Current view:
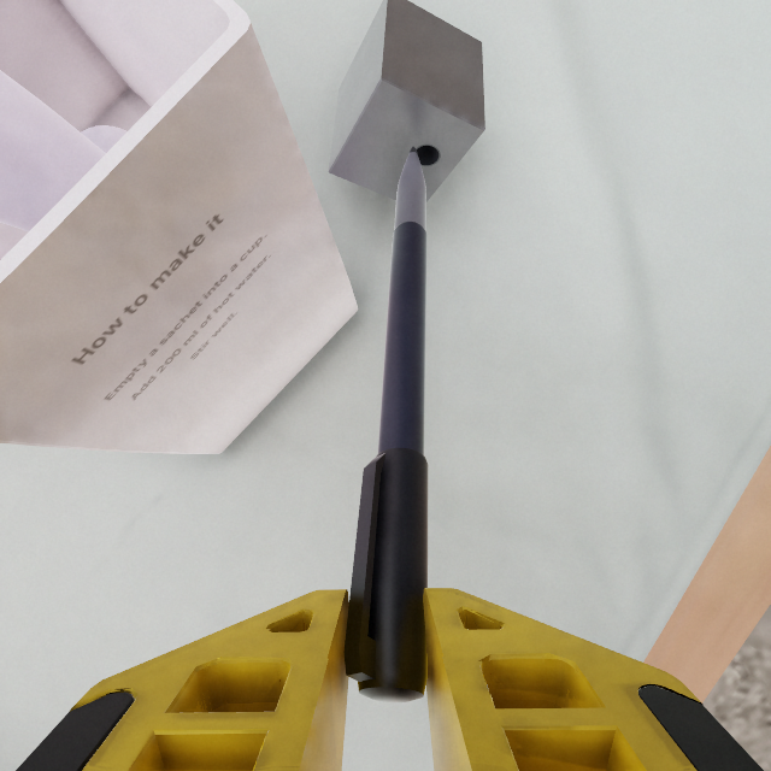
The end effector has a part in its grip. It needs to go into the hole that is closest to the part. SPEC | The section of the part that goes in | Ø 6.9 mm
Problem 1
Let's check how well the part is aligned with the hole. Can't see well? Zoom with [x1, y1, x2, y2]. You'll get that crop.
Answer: [330, 70, 500, 240]
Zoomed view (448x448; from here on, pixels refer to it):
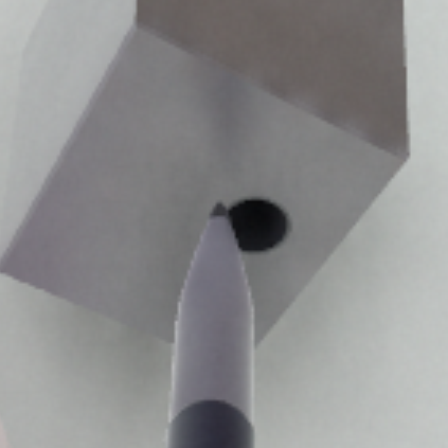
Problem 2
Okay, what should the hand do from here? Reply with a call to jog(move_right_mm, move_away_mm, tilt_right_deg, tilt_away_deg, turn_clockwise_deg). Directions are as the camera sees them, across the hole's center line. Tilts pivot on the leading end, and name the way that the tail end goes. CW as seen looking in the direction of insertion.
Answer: jog(4.1, 5.6, 0, 11, 0)
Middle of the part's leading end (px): (219, 204)
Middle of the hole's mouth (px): (254, 226)
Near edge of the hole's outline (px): (255, 199)
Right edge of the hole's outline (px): (287, 226)
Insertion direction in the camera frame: [0.05, -0.89, 0.45]
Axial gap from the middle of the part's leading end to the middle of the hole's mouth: 2.9 mm
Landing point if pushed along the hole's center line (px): (220, 186)
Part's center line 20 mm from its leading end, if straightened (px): (214, 336)
